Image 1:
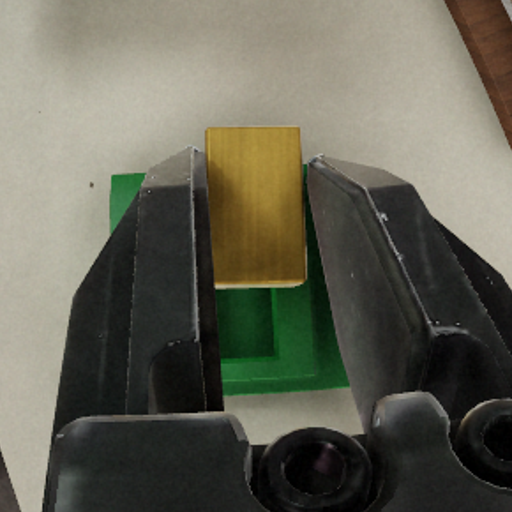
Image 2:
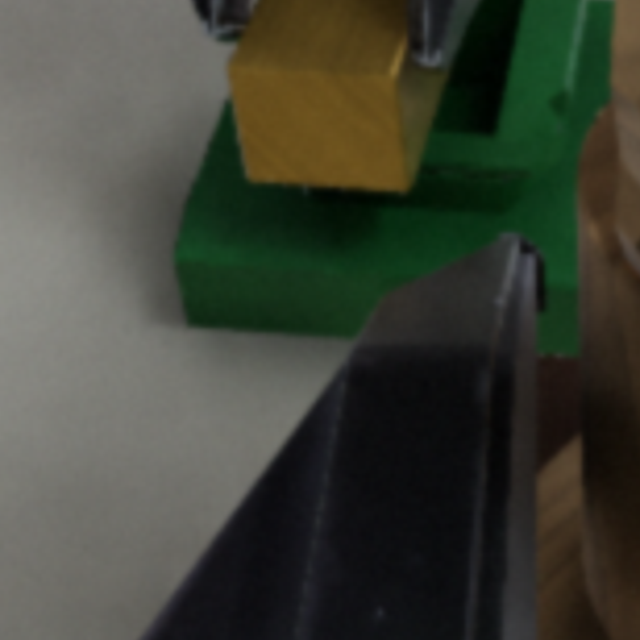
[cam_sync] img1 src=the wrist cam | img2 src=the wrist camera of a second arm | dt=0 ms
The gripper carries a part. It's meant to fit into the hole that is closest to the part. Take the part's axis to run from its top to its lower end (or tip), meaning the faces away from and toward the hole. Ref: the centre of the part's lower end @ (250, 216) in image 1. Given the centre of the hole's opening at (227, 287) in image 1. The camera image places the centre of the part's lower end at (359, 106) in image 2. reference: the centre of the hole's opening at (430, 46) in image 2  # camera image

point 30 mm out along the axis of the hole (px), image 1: (224, 275)
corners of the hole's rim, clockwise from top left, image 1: (175, 215), (271, 210), (280, 361), (181, 366)
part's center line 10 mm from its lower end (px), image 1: (254, 207)
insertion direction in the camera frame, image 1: [0.03, 0.29, 0.96]
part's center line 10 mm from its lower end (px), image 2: (347, 23)
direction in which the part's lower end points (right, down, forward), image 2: [0.04, 0.76, 0.65]
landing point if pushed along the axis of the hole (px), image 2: (360, 120)
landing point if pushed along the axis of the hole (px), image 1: (250, 217)
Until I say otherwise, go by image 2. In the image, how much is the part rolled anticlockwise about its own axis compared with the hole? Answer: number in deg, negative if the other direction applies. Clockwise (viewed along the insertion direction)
-2
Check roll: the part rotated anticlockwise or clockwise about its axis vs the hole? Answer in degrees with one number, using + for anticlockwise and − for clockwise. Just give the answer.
-2
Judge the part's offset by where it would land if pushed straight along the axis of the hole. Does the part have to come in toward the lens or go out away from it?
out
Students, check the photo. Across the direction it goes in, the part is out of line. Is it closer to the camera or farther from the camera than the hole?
Closer
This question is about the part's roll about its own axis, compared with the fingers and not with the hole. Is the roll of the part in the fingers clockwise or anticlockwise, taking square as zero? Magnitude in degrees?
3° clockwise
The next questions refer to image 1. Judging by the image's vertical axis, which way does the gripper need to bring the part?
Down
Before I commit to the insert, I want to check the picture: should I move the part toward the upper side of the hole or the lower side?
Move it toward the lower side in the picture.
